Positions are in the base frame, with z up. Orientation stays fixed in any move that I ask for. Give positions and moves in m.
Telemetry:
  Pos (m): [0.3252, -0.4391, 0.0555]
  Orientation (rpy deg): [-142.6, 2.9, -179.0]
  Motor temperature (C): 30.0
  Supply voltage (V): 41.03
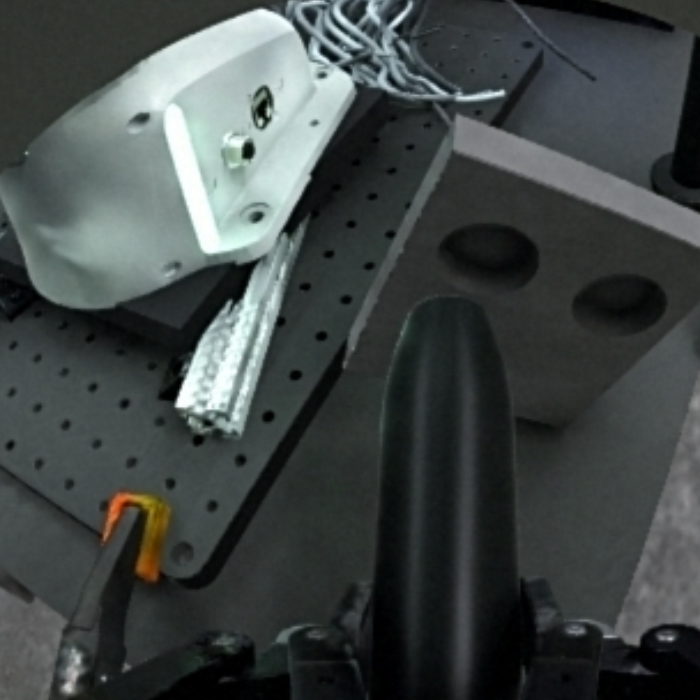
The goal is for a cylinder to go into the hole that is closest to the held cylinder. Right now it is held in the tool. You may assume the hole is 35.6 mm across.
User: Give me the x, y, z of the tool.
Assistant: [0.3252, -0.4391, 0.0555]

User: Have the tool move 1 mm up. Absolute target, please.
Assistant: [0.3252, -0.4391, 0.0565]
